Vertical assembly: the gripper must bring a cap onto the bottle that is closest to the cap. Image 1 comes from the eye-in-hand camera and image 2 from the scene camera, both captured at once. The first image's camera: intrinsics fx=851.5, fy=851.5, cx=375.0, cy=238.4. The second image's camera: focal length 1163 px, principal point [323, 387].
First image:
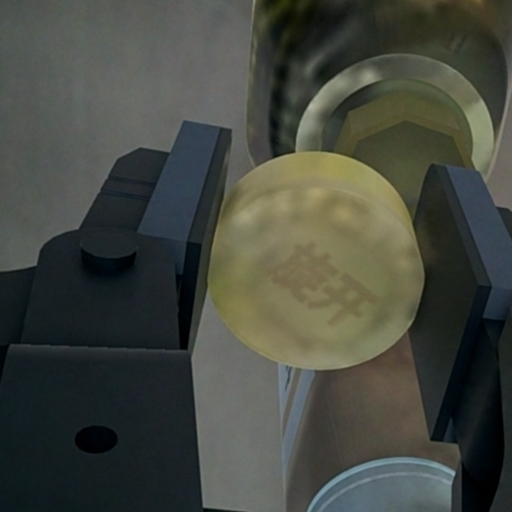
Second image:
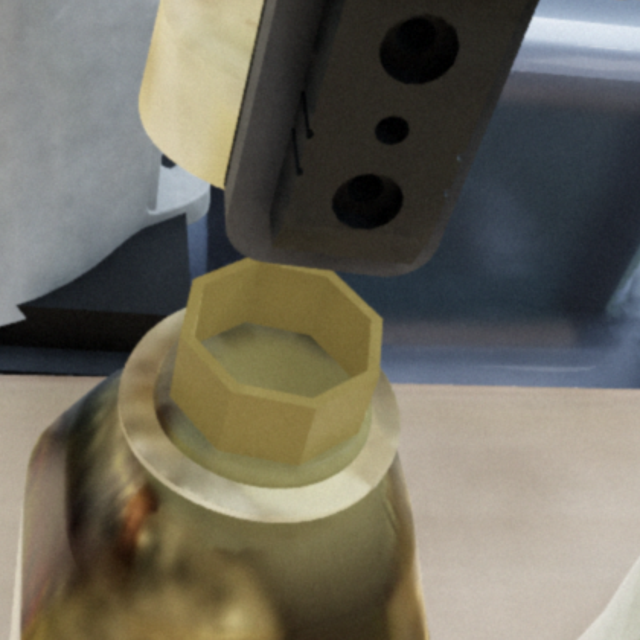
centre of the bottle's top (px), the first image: [405, 182]
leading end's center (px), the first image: [313, 239]
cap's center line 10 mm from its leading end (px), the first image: [312, 272]
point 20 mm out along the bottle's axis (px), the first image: [419, 240]
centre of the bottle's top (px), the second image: [284, 327]
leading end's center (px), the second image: [267, 125]
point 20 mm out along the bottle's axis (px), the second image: [319, 193]
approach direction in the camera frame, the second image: [-0.21, 0.66, 0.72]
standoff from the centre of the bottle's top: 17 mm
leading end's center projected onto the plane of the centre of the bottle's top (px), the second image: [243, 237]
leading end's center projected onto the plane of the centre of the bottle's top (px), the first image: [313, 189]
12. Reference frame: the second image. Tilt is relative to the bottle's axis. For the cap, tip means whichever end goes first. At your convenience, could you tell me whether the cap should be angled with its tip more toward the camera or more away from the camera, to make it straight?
Away
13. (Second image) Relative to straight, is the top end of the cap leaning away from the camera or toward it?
It leans 2 degrees away from the camera.
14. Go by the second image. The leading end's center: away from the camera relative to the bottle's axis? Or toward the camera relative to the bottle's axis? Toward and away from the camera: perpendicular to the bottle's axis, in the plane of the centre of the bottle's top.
away
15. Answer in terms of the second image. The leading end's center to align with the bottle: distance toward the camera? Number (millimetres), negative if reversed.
14
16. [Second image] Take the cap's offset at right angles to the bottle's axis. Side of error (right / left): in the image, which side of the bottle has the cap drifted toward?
Left
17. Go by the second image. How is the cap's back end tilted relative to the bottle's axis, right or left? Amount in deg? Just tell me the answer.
right, 1°
